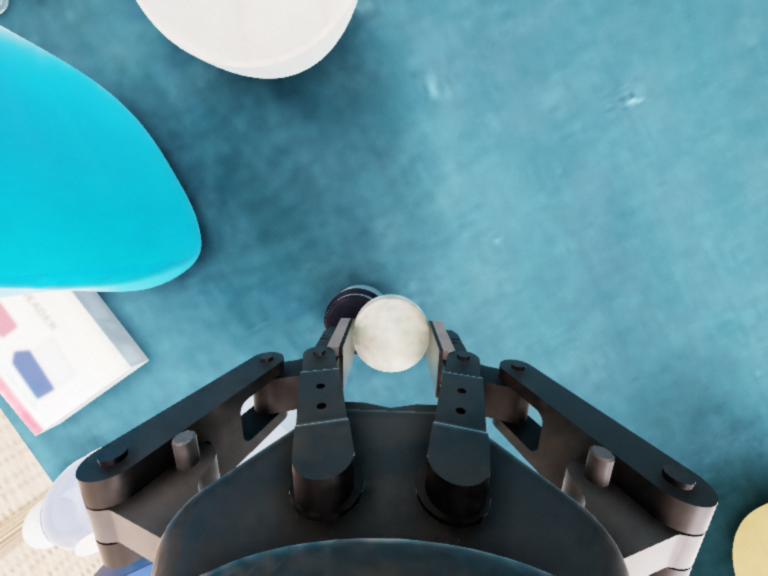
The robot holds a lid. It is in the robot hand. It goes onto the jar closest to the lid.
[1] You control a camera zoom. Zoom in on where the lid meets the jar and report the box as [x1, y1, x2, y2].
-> [270, 210, 520, 460]
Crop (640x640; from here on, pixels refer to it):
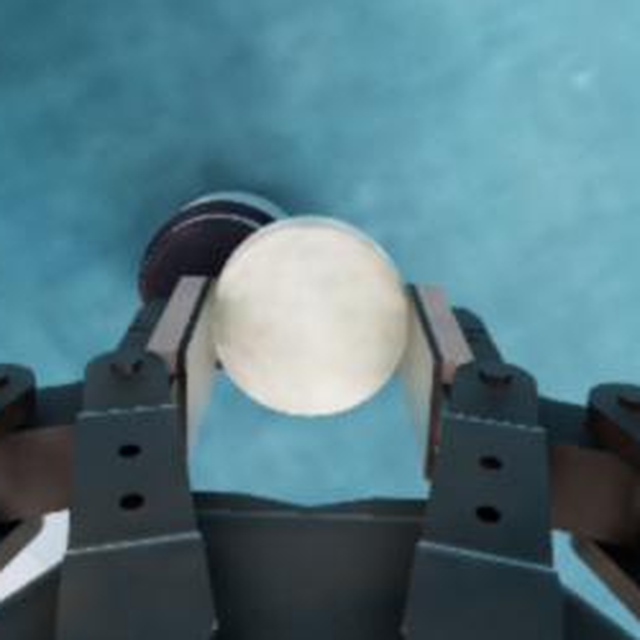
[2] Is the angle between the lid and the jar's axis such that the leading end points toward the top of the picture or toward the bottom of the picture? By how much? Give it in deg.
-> Up, 4.5°
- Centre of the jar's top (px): [216, 296]
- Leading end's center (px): [309, 307]
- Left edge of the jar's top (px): [139, 295]
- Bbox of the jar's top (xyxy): [140, 219, 294, 371]
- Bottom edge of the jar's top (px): [217, 372]
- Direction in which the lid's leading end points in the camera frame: [0.03, -0.19, 0.98]
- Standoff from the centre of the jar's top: 5.4 mm
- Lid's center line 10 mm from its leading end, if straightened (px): [309, 319]
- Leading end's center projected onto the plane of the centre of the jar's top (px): [309, 300]
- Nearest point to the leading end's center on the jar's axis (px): [213, 302]
